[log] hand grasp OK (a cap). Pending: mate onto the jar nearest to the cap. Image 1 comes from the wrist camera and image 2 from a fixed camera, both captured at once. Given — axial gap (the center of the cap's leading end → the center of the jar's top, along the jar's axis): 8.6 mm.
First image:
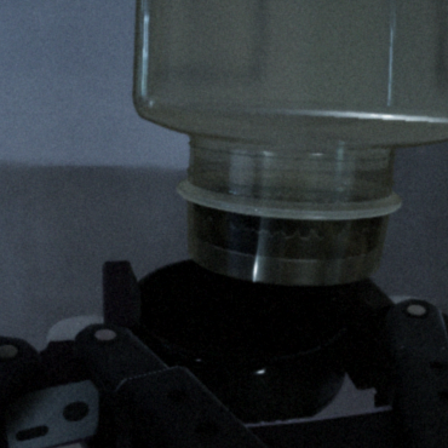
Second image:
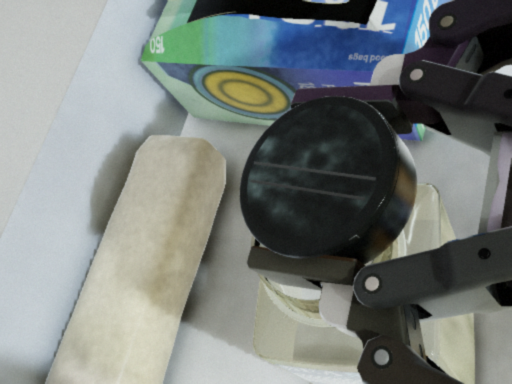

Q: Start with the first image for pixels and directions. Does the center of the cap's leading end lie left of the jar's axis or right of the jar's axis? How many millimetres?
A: 9.4 mm left
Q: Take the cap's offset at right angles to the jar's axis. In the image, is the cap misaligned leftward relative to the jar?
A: Yes
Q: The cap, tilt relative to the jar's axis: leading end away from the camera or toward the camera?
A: toward
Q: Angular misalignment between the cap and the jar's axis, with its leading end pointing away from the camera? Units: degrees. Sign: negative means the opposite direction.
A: -8.6
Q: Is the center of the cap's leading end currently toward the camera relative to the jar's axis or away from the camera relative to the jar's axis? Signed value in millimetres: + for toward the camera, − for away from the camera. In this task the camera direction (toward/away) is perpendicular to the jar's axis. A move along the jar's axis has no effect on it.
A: 11.1
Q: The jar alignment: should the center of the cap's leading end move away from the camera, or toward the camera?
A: away
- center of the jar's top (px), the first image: (284,256)
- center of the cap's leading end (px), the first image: (241,300)
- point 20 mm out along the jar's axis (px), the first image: (276,330)
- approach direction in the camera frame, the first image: [0.04, -1.00, -0.06]
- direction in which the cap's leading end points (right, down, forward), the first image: [-0.01, -0.98, -0.20]
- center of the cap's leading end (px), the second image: (337,195)
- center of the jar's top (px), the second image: (314,234)
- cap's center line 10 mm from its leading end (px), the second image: (324,183)
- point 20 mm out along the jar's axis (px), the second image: (294,211)
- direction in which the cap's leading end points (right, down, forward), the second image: [0.54, 0.39, 0.75]
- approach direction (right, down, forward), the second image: [0.40, 0.43, 0.81]
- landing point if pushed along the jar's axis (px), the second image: (344,205)
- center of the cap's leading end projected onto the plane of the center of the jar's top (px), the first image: (244,265)
